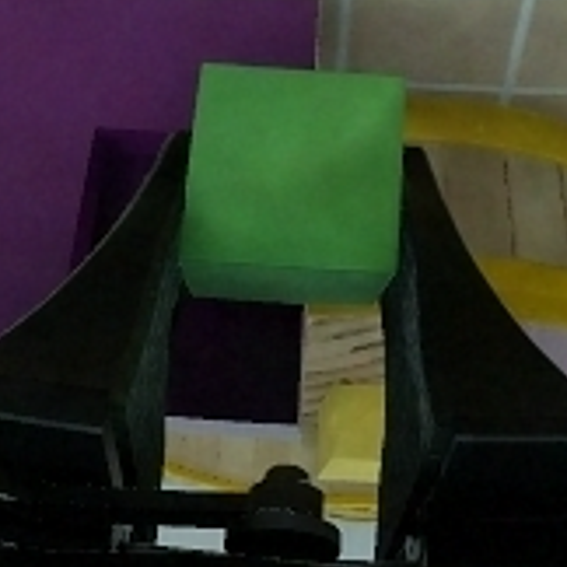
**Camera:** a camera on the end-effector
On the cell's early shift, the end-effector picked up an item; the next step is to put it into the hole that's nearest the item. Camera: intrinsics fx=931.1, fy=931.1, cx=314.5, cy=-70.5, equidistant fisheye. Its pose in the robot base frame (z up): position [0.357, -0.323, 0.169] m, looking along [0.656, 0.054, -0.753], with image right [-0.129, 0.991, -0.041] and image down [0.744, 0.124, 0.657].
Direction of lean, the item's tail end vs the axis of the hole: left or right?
right

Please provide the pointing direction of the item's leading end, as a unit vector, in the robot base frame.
[0.96, 0.05, -0.28]

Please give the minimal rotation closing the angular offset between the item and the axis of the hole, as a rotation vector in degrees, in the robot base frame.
[1, -3, 4]

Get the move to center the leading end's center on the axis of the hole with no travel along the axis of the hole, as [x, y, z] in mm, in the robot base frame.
[2.4, -25.5, -2.8]

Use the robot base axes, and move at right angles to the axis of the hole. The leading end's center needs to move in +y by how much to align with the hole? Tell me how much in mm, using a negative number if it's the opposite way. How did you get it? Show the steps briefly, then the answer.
Move right ≈ -23.3 mm, along [-0.19, 0.93, -0.32]
Move away from the camera ≈ 11.1 mm, along [-0.17, -0.35, -0.92]
y: -23.3 × 0.93 + 11.1 × -0.35 = -25.6 mm
=> -25.6

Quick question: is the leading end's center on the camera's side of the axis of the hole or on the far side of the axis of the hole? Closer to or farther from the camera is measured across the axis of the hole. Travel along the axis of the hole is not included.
camera's side

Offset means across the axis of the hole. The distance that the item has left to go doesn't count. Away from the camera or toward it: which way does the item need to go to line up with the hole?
away
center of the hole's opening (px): (166, 210)
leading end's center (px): (289, 218)
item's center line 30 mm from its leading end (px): (297, 171)
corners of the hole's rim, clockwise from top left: (91, 126), (262, 136), (250, 301), (66, 285)
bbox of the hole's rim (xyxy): [66, 126, 262, 301]
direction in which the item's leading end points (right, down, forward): [-0.07, 0.54, 0.84]
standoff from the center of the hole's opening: 8.4 mm
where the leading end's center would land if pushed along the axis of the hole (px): (290, 231)
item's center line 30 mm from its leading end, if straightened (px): (285, 161)
